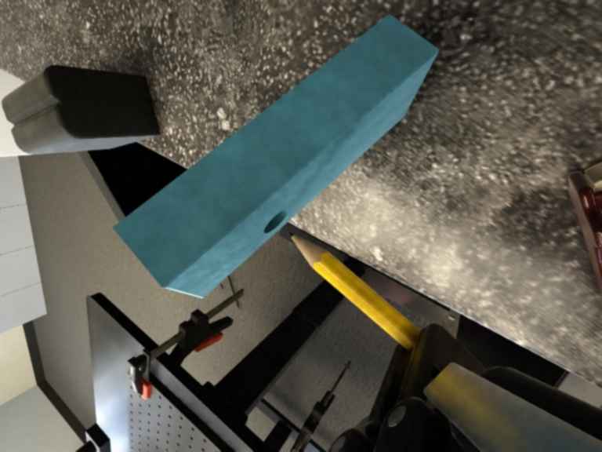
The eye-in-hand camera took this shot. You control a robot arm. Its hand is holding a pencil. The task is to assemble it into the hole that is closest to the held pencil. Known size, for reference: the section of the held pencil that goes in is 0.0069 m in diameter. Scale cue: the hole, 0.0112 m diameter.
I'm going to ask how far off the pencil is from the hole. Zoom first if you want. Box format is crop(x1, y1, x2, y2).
crop(250, 180, 380, 310)
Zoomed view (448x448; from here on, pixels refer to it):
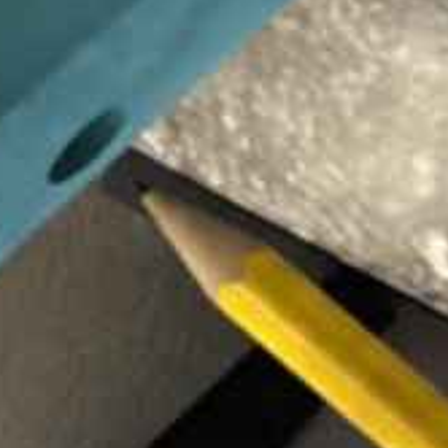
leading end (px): (130, 178)
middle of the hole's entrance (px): (90, 143)
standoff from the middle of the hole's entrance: 5 mm
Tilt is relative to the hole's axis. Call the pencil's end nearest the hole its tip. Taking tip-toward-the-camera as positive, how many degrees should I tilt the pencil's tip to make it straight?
-7 degrees
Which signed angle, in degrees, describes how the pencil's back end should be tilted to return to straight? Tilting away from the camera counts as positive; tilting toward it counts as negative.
-7°
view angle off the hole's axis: 74°
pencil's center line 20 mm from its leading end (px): (285, 311)
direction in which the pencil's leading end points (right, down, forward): [-0.76, -0.65, 0.08]
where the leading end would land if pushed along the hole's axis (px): (98, 146)
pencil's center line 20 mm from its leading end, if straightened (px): (275, 324)
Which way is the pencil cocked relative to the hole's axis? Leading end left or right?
left
